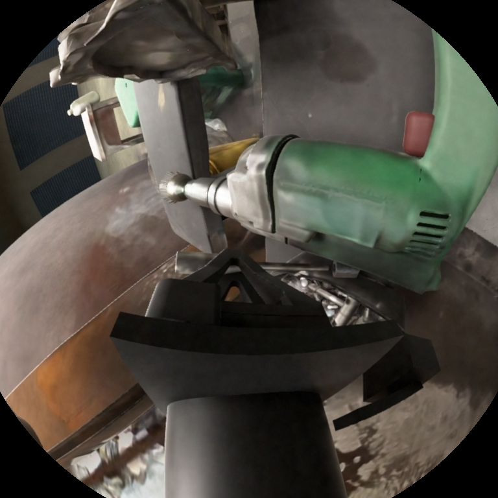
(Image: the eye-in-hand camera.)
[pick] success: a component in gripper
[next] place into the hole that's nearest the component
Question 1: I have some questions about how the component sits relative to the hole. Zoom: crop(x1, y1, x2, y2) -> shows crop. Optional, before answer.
crop(270, 210, 370, 310)
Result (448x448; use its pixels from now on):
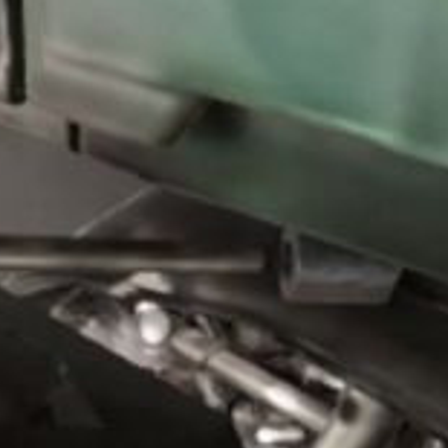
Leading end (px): [268, 258]
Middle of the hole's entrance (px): [288, 261]
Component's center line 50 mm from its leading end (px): [34, 251]
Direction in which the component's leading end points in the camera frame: [0.96, 0.06, 0.26]
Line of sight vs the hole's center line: 76 degrees
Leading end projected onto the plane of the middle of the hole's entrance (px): [287, 258]
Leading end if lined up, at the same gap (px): [268, 260]
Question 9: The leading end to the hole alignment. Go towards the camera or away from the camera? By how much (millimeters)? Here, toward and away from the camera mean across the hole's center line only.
Hard to tell from this view: somewhere between 6 mm towards and 4 mm away. A closer look or another angle would help.
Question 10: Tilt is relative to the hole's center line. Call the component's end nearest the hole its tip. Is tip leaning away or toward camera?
away
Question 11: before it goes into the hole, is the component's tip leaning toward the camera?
no
